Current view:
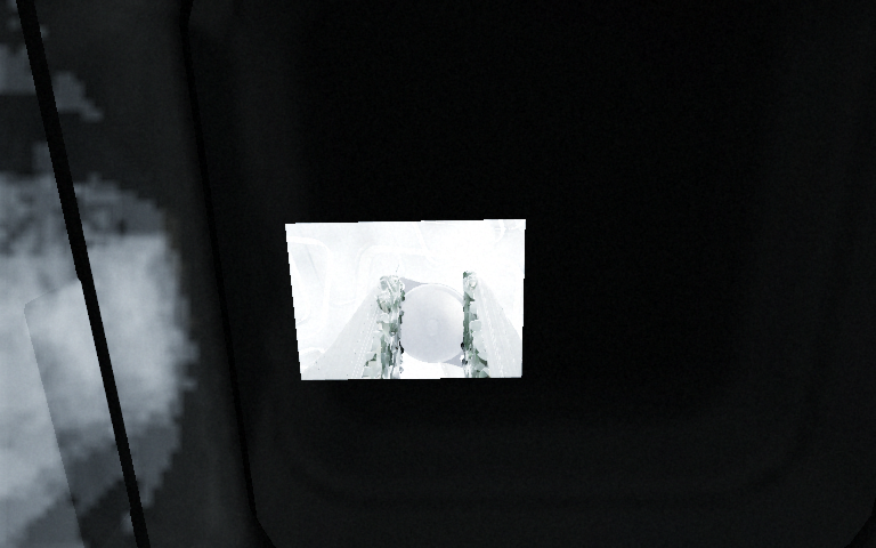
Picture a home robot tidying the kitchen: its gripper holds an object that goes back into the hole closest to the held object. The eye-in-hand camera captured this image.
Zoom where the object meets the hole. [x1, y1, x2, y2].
[290, 150, 650, 510]
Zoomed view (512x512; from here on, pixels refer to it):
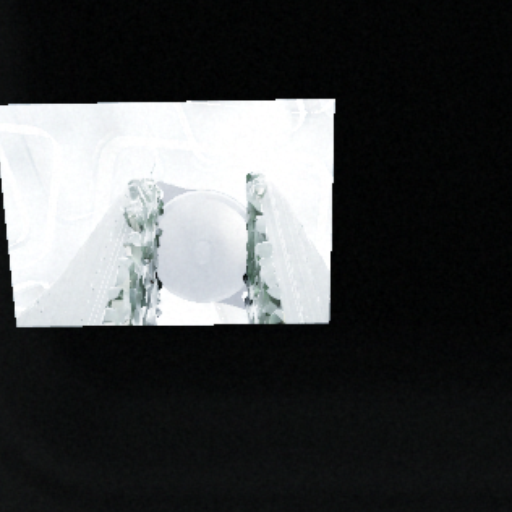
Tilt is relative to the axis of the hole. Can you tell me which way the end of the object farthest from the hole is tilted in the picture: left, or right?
Right
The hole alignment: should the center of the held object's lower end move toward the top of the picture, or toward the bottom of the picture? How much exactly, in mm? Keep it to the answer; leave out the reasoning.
4 mm up
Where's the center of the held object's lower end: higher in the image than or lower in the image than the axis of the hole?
Lower
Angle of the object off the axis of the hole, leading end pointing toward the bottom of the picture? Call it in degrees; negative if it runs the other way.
-8
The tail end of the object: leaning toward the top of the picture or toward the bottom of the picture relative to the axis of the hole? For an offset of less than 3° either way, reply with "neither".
Down
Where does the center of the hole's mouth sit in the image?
[208, 216]
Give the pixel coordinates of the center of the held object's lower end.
[203, 243]
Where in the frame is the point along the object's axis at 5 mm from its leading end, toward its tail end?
[202, 248]
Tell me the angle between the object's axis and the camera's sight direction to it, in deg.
10
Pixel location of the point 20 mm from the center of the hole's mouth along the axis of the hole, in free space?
[197, 217]
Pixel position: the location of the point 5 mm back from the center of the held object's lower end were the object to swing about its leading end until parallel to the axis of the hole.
[200, 244]
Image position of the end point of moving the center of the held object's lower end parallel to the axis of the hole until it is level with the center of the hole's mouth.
[205, 242]
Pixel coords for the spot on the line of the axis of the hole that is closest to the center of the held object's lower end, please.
[205, 217]
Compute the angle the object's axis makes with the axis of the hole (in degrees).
9
